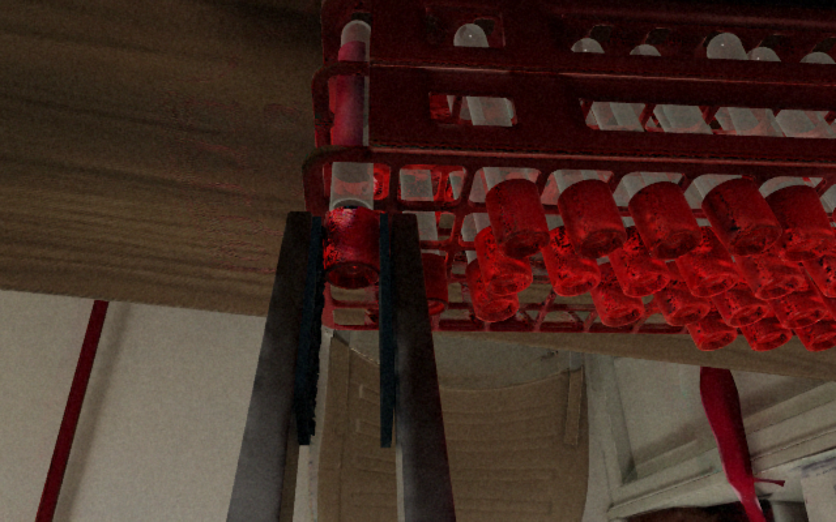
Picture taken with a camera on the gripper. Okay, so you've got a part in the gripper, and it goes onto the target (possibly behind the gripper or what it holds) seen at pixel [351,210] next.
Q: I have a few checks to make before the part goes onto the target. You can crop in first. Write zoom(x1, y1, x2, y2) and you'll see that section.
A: zoom(280, 200, 420, 340)
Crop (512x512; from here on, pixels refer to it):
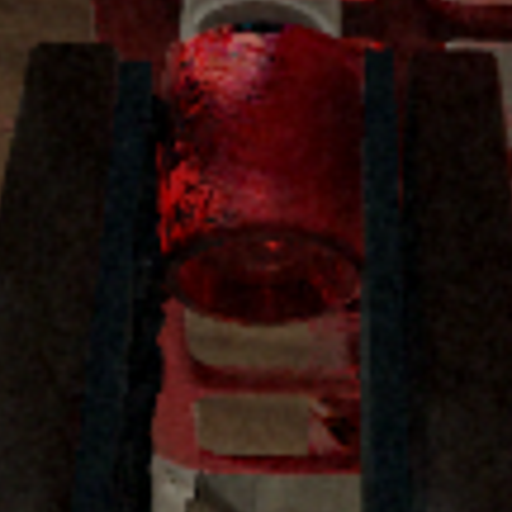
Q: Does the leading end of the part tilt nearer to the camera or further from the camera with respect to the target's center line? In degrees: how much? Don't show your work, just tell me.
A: 1 deg nearer
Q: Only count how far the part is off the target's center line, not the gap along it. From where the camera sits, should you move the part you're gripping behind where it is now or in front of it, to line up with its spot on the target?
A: Behind
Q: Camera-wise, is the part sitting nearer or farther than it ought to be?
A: nearer
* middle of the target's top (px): (259, 40)
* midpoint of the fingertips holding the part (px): (266, 159)
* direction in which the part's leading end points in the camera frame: [-0.04, -0.86, 0.51]
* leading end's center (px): (266, 78)
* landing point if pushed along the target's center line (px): (268, 22)
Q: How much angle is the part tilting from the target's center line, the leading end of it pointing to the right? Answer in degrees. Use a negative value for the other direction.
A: -1
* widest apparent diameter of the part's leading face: 206 px
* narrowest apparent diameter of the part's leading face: 115 px
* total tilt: 2 deg
